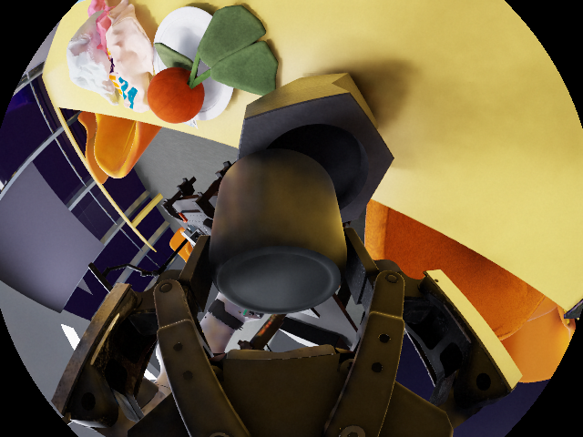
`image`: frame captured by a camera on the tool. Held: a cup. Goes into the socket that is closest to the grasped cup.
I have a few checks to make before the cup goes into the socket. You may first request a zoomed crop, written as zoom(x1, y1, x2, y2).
zoom(120, 40, 420, 340)
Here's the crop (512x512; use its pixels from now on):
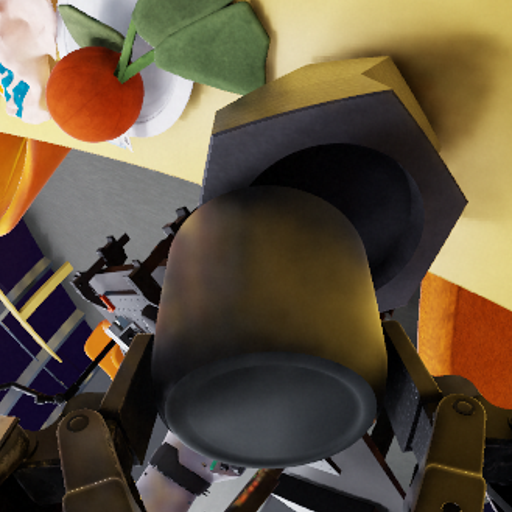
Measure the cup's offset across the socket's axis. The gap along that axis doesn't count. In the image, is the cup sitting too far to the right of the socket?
No
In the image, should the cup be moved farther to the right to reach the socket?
Yes
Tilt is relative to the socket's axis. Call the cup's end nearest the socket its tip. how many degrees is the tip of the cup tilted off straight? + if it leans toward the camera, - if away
-7°
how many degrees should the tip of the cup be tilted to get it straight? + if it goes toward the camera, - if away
+7°
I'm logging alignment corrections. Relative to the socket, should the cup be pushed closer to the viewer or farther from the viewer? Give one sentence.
It should be pushed closer to the viewer.
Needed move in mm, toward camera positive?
5.7 mm
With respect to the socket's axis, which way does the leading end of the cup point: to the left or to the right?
right
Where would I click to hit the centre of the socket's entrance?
[332, 236]
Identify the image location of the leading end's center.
[267, 278]
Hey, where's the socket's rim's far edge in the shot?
[345, 304]
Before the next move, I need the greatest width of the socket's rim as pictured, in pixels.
196 px
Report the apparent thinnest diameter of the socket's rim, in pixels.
159 px
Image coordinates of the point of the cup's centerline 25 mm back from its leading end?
[269, 318]
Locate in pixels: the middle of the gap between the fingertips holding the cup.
[269, 341]
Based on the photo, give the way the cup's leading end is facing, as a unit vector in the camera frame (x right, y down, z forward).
[-0.08, -0.62, 0.78]
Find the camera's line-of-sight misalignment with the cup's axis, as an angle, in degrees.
34°
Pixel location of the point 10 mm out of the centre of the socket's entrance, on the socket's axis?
[338, 250]
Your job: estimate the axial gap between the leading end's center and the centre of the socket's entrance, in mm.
8.2 mm
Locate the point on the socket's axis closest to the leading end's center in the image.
[337, 248]
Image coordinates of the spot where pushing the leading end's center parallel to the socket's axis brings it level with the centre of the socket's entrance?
[266, 266]
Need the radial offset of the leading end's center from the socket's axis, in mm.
30.4 mm
